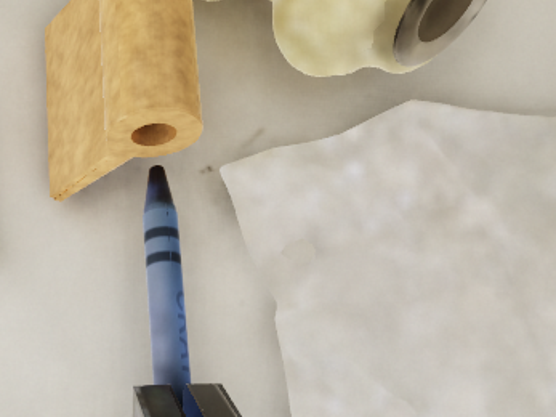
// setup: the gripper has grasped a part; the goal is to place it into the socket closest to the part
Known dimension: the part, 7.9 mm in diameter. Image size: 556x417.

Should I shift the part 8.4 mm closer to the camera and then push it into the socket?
Not yet. Swing the part's rear end 4 degrees farther from the camera, pivoting on its leading end. Then make that move, and slide it straight in.
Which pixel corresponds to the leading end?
(156, 168)
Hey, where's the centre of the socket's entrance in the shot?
(153, 135)
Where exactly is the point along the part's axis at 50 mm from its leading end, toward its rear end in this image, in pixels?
(171, 373)
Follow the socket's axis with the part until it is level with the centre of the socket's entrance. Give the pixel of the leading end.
(155, 152)
